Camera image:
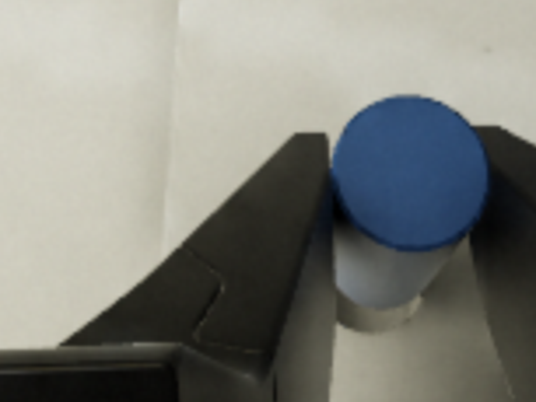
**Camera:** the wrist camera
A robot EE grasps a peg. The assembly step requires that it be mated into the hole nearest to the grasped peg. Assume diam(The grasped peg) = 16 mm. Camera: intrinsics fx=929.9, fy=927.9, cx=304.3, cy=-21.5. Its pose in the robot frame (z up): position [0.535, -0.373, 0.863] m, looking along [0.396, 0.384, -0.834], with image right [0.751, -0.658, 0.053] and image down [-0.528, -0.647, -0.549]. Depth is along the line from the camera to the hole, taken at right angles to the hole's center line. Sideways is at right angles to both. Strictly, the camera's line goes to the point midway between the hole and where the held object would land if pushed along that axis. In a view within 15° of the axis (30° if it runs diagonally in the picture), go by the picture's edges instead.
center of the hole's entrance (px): (368, 273)
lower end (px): (380, 253)
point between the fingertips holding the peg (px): (382, 172)
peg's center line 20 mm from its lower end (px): (390, 226)
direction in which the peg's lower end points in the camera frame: [0.01, 0.44, 0.90]
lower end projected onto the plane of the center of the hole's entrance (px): (377, 260)
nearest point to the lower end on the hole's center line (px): (371, 267)
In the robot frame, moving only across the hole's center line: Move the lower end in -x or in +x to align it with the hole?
-x
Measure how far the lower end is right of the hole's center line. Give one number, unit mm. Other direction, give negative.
+0.5
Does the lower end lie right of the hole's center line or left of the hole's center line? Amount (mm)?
0.5 mm right
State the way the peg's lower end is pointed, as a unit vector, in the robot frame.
[0.13, 0.06, -0.99]
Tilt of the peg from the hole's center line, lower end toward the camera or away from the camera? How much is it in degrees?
8.3° away
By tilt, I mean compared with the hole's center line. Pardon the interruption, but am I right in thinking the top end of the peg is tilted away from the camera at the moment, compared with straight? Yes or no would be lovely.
No
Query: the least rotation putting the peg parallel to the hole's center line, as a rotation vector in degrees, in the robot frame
[-3, 8, 0]
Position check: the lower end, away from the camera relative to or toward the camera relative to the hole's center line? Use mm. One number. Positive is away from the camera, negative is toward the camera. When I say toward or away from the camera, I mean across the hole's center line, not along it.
+2.5
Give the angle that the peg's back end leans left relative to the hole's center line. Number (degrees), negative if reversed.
+0.3
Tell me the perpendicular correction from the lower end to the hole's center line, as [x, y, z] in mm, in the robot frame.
[-2.5, -0.6, 0.0]
